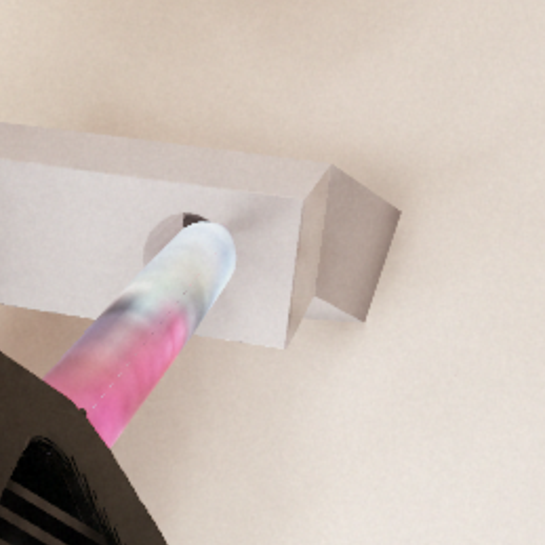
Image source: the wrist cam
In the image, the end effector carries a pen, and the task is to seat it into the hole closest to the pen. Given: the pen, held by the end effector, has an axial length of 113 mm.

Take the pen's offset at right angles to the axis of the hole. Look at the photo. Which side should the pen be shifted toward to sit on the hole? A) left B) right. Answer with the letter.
A
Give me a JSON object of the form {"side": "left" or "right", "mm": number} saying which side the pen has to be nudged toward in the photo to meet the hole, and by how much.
{"side": "left", "mm": 6}
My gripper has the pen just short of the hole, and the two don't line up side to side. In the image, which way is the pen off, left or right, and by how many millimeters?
Right, 6 mm
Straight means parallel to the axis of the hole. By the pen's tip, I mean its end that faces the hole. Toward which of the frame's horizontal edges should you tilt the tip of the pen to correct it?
Toward the bottom edge
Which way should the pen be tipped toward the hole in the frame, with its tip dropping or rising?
dropping
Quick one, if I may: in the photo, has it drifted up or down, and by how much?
Up, 5 mm
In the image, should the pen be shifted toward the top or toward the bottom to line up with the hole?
Toward the bottom
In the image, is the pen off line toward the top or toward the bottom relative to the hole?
Toward the top
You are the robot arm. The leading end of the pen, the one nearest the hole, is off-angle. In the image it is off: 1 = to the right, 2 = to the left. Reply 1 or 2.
1
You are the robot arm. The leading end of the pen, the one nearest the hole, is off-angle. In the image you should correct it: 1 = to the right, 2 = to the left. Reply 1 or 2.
2
